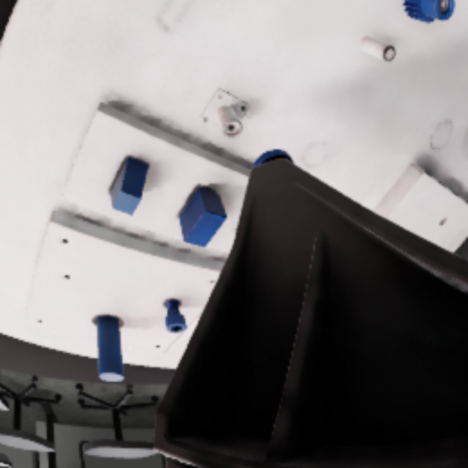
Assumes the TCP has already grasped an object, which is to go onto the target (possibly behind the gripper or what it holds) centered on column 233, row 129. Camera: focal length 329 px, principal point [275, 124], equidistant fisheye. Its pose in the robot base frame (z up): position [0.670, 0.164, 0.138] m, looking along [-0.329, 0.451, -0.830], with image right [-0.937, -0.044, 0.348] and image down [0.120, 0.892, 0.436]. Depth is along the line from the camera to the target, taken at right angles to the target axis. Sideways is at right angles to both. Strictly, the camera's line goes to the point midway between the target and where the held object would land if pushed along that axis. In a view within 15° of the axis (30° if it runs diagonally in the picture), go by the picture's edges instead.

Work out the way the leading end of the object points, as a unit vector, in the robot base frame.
[0.02, -0.07, -1.00]
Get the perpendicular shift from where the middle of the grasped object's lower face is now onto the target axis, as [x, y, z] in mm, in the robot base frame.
[6.1, -0.1, 0.0]
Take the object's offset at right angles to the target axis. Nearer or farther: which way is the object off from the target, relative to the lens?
Farther
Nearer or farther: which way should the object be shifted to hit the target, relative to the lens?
Nearer
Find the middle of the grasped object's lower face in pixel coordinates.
[271, 166]
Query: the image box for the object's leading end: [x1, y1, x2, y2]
[251, 148, 291, 182]
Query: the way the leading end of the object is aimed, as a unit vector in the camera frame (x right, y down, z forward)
[-0.36, -0.49, 0.79]
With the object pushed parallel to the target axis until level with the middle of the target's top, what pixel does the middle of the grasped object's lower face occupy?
[247, 128]
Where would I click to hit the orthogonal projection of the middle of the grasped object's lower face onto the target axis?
[254, 168]
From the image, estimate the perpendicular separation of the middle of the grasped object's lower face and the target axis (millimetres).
6.1
